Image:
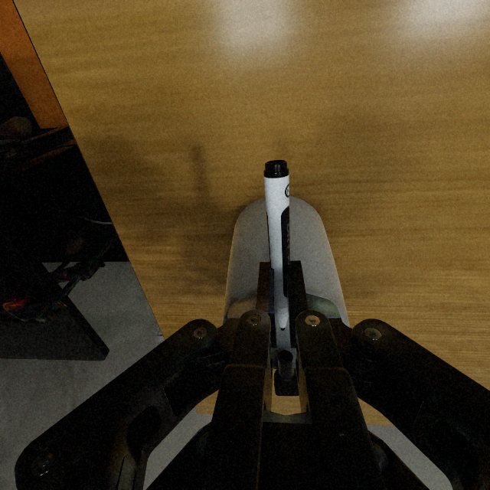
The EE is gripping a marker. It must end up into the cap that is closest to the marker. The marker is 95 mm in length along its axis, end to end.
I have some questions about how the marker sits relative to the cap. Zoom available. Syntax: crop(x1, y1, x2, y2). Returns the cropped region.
crop(230, 270, 340, 380)
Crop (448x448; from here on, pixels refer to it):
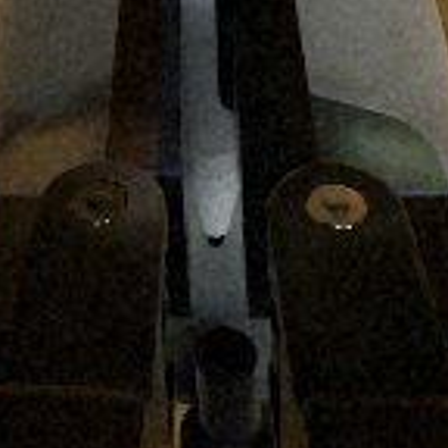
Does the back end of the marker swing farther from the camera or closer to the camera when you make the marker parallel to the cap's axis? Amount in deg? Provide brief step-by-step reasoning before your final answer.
Leading end at x=216, y=248
30 mm back along its center line: x=209, y=79
If it were straight, that would be at x=206, y=102
The difference has a component of 23.9 px farther from the camera
At about 5.83 px/mm, that's 23.9 / 5.83 = 4.1 mm
Its back end leans asin(4.1 / 30) = 8° that way, so its leading end points closer to the camera
Final answer: 8° closer
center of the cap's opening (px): x=225, y=354
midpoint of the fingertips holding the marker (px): x=207, y=29
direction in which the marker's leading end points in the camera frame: [0.10, 0.88, 0.47]
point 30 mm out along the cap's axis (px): x=217, y=236
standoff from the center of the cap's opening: 27.3 mm
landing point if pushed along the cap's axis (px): x=223, y=353
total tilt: 8°
